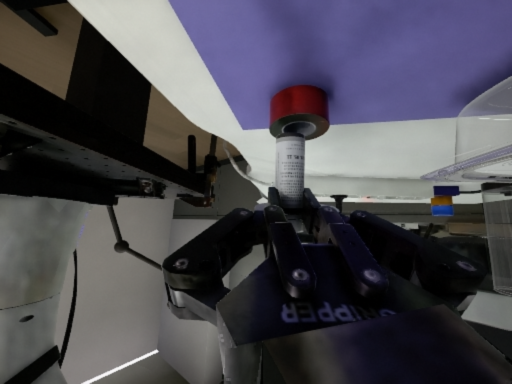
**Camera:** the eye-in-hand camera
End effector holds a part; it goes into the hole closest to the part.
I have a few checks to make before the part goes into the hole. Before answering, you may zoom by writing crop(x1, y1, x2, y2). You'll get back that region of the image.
crop(180, 50, 380, 250)
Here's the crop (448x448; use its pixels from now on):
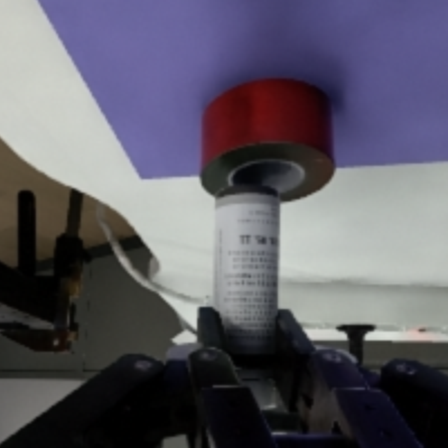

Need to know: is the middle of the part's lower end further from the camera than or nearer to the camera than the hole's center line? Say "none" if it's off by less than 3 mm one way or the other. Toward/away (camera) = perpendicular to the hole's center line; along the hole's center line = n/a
Nearer

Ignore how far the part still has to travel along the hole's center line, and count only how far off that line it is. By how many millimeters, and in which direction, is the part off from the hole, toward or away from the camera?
11.4 mm toward the camera

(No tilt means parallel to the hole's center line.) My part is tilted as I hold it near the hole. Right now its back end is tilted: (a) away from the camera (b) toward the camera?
a

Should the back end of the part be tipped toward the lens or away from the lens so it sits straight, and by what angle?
Toward the lens, 10°

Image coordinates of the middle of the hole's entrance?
[265, 179]

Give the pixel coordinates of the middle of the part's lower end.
[247, 192]

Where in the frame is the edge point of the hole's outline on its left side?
[231, 180]

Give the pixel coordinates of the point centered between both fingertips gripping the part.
[241, 332]

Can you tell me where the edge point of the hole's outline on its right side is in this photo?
[301, 177]

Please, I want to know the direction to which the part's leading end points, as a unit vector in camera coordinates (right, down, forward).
[0.02, -1.00, -0.01]

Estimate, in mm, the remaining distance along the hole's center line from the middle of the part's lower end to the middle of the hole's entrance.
10.5 mm

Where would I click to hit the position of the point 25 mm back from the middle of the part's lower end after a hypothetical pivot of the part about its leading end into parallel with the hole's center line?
[246, 257]

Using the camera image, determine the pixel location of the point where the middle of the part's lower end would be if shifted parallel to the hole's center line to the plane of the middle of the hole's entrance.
[247, 165]

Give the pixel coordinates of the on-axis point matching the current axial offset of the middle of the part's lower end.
[265, 204]
